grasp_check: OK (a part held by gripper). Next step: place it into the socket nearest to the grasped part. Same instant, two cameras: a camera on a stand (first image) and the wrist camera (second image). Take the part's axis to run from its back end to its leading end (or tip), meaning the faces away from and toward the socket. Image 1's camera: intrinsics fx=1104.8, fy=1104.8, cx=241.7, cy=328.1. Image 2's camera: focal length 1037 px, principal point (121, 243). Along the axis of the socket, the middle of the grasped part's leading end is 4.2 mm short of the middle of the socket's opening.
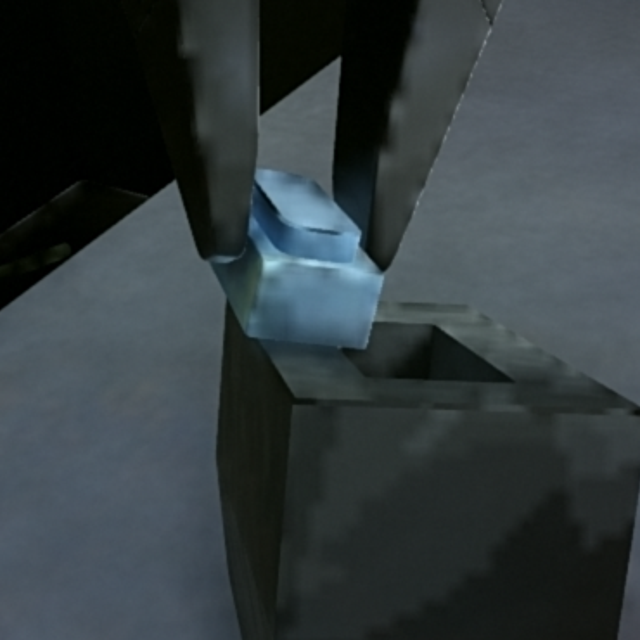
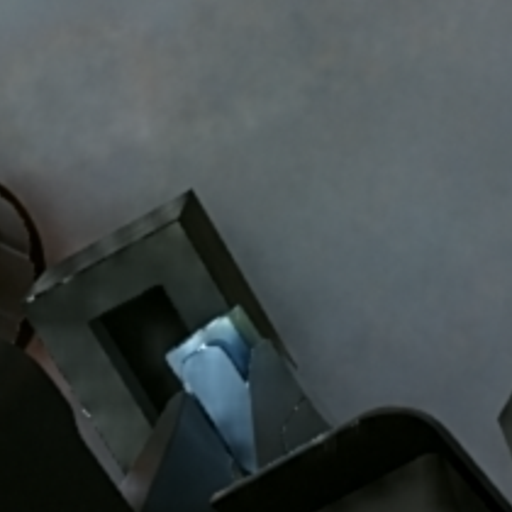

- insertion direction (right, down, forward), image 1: [-0.07, 0.98, 0.20]
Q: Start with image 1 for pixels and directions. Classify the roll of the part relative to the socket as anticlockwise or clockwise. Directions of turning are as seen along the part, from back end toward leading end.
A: anticlockwise
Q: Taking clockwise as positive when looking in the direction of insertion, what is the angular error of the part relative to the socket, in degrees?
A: -6°
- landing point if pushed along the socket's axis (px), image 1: (276, 325)
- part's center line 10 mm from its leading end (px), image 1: (294, 227)
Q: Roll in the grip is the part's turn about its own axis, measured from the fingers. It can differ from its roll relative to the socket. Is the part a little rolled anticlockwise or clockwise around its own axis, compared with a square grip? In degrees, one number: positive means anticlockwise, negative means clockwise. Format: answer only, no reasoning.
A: 0
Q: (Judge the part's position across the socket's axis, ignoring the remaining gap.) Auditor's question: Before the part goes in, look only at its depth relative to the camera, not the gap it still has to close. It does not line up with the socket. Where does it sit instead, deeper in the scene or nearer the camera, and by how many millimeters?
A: Deeper in the scene, 7 mm
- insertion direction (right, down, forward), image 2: [0.17, -0.27, 0.95]
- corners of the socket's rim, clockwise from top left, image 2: (86, 322), (160, 283), (241, 418), (167, 453)
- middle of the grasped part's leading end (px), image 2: (251, 388)
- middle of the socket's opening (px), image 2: (163, 370)
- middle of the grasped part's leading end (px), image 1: (278, 296)
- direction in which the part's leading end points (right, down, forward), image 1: [-0.20, 0.91, 0.37]
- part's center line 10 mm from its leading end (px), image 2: (239, 403)
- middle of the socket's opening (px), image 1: (403, 347)
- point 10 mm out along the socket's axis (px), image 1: (411, 272)
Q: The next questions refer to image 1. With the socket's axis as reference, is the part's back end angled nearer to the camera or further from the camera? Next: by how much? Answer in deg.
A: 9° nearer
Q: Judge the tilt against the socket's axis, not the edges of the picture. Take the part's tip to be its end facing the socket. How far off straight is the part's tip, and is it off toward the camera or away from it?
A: 9°, away from the camera
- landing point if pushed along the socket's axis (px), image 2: (252, 380)
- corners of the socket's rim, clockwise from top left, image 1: (311, 318), (433, 323), (518, 383), (365, 377)
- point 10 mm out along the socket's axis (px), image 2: (157, 389)
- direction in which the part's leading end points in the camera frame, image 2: [0.35, -0.15, 0.92]
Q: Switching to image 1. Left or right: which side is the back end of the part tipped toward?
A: Right
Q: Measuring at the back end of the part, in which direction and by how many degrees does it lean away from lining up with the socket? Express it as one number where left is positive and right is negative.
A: -9°
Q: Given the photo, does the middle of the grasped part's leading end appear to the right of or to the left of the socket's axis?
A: left
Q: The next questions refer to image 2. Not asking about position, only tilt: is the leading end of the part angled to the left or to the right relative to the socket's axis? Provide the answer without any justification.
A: right
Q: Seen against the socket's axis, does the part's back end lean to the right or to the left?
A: left
